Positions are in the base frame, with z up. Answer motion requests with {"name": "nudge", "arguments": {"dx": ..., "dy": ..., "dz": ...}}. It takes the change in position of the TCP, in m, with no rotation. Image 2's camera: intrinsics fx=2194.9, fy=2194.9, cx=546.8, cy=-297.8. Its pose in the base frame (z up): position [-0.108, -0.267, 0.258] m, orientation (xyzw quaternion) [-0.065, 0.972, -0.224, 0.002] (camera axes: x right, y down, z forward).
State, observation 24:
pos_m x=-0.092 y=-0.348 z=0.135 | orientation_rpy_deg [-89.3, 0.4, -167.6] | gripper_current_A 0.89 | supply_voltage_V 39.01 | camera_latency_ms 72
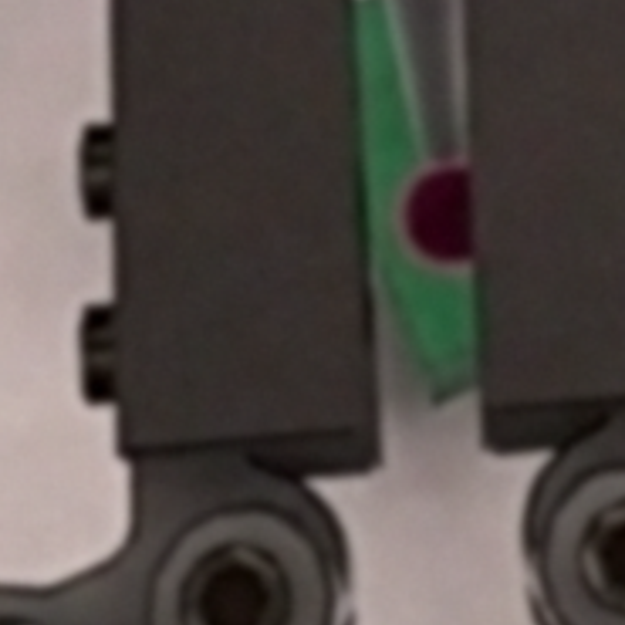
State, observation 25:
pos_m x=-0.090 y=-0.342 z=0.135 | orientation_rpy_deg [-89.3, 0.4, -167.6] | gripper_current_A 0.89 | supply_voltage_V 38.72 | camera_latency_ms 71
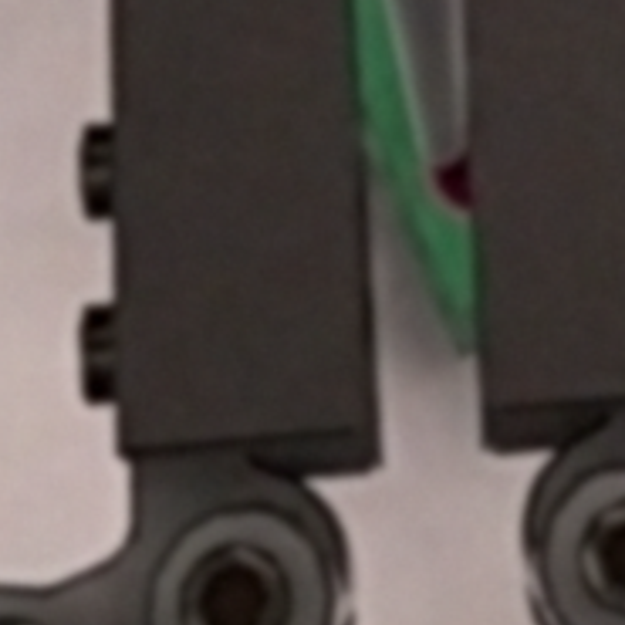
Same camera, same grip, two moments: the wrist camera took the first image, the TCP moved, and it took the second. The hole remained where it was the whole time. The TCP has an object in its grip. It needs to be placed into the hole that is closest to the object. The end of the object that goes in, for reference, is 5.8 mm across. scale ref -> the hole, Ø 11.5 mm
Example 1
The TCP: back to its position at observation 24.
{"name": "nudge", "arguments": {"dx": -0.002, "dy": -0.006, "dz": 0.000}}
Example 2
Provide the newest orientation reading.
[-89.3, 0.4, -167.6]
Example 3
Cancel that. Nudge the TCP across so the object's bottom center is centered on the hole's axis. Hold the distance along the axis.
{"name": "nudge", "arguments": {"dx": -0.004, "dy": -0.004, "dz": 0.000}}
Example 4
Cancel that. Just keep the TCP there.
{"name": "nudge", "arguments": {"dx": 0.000, "dy": 0.000, "dz": 0.000}}
